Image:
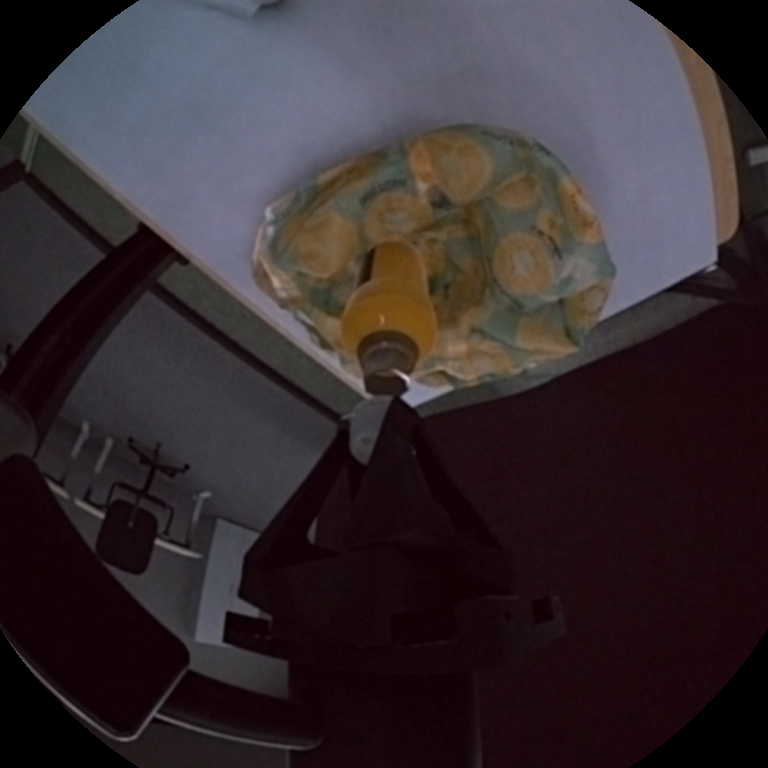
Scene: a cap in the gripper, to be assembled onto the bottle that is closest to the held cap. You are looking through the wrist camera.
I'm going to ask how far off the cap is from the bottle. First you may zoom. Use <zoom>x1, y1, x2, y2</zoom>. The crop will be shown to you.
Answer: <zoom>330, 330, 450, 450</zoom>
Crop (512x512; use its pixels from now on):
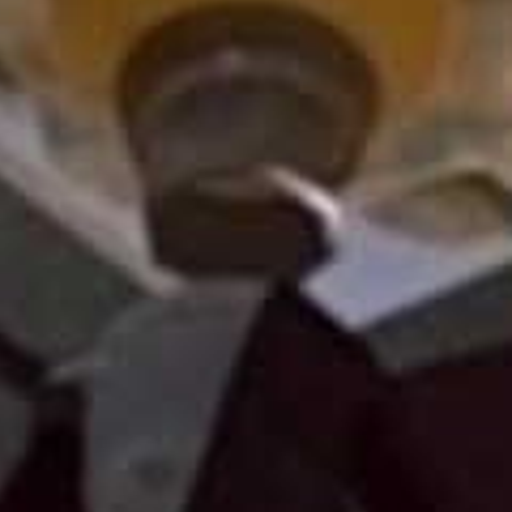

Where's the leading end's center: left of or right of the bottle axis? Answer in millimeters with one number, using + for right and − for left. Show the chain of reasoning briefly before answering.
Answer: Leading end at (230, 379), bottle at (240, 236)
Gap along the axis ≈ 21.1 mm
Pushed straight on, it lands at (237, 237)
Its miss has a component of 3.1 px left
Scale that way ≈ 8.14 px/mm
Offset = 3.1 / 8.14 = 0.4 mm
=> -0.4

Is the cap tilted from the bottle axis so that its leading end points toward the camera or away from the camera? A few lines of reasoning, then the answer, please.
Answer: If it were straight, the cap would be seen about 56° from end-on
It's seen about 47° from end-on
Its tail end leans 56 - 47 = 9° toward the camera, so its leading end points away from the camera
=> Away

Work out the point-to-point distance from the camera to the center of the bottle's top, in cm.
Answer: 16.4 cm
